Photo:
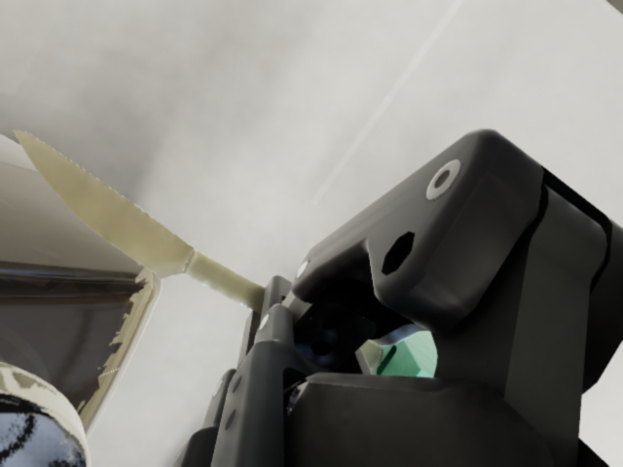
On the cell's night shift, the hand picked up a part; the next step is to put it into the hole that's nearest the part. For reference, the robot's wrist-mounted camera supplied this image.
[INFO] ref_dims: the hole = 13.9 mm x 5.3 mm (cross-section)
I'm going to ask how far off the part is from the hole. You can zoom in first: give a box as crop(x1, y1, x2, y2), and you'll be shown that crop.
crop(310, 300, 410, 400)
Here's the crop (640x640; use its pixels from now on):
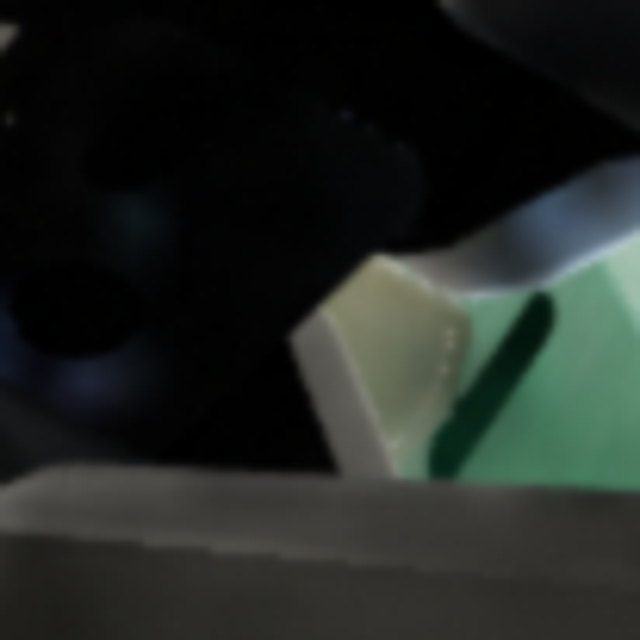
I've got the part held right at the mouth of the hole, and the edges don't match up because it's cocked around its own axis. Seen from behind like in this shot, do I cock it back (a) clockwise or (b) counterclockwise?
a
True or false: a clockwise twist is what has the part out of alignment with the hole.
False
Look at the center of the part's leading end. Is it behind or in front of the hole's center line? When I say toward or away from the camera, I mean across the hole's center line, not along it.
behind
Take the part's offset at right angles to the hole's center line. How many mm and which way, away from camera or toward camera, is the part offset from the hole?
1.9 mm away from the camera.
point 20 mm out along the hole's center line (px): (212, 232)
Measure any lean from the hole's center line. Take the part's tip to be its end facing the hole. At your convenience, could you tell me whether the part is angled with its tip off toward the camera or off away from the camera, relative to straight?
Away
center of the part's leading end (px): (447, 402)
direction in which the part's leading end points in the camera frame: [0.83, 0.52, 0.20]
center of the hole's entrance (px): (490, 390)
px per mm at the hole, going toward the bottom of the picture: 16.7
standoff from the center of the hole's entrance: 1.3 mm
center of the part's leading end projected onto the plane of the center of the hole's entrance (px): (465, 413)
